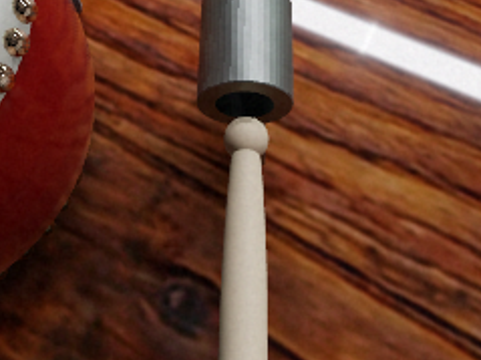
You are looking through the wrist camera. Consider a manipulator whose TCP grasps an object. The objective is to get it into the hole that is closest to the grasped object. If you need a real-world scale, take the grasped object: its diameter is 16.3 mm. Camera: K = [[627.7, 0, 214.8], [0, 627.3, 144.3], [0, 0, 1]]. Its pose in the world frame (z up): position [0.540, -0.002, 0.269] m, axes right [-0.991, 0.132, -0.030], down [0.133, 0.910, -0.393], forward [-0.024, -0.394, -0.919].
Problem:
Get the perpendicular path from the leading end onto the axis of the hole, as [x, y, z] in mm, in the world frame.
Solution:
[0.7, -0.1, 2.5]
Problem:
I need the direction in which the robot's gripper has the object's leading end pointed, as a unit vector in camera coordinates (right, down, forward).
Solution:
[0.04, -0.88, 0.47]
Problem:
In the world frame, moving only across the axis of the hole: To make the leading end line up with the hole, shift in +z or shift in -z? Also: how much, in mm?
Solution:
2.5 mm +z
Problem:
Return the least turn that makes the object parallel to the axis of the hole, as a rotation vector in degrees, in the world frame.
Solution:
[-5, 1, 0]
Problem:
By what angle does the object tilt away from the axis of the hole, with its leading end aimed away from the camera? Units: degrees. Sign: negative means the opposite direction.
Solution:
5
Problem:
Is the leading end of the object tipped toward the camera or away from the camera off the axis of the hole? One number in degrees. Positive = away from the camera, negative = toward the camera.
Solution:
5
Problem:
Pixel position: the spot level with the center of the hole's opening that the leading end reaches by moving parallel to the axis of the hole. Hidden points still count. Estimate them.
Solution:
(246,108)
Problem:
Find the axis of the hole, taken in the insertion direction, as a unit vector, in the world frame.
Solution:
[-0.17, -0.99, 0.00]
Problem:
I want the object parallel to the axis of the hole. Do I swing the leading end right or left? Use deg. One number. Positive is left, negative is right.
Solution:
0
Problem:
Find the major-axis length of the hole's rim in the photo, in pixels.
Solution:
59
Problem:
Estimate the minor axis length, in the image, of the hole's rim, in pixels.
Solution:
27
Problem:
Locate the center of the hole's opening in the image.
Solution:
(244,105)
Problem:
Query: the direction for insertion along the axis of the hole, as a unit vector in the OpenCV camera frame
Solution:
[0.04, -0.92, 0.39]
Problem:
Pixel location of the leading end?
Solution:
(246,119)
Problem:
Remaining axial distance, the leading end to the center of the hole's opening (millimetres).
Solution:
4.7 mm
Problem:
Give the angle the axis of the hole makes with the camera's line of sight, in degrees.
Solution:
63
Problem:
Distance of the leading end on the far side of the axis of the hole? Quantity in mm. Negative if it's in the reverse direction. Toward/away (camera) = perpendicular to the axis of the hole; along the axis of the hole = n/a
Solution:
2.5
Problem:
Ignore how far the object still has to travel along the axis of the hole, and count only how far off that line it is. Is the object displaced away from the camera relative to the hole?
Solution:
Yes
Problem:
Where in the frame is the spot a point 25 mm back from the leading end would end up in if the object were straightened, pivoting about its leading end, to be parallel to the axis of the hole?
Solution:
(245,183)
